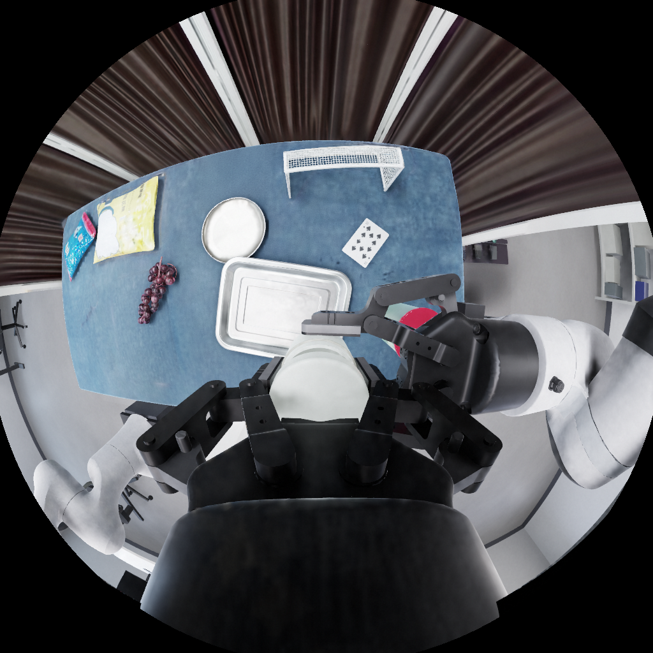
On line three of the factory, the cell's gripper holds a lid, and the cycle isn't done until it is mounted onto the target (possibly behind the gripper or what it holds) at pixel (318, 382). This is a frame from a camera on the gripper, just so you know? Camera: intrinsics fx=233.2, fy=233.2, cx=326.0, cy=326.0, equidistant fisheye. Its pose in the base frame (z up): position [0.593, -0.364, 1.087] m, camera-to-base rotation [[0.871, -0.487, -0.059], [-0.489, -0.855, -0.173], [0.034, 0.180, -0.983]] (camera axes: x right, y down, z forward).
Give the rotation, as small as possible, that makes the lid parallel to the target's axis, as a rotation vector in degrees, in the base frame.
[-2, 2, 0]
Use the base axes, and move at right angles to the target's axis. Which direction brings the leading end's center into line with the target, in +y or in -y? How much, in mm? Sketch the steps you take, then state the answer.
Move right ≈ 0.0 mm, along [0.87, -0.49, 0.00]
Move away from the camera ≈ -5.7 mm, along [-0.49, -0.87, 0.00]
y: 0.0 × -0.49 + -5.7 × -0.87 = 5.0 mm
Final answer: +y, 5.0 mm
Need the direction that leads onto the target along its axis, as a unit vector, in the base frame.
[0.00, 0.00, -1.00]
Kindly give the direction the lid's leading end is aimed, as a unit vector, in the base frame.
[0.03, 0.04, -1.00]
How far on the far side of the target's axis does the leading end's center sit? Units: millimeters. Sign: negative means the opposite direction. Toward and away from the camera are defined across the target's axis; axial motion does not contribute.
5.7
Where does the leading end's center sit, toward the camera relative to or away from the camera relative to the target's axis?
Away
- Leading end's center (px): [319, 396]
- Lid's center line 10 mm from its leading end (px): [319, 405]
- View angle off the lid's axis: 30 deg
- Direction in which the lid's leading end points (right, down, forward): [-0.03, -0.22, 0.97]
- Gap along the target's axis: 5.4 mm
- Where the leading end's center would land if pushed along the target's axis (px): [319, 391]
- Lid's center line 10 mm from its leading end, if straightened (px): [319, 404]
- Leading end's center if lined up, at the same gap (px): [318, 386]
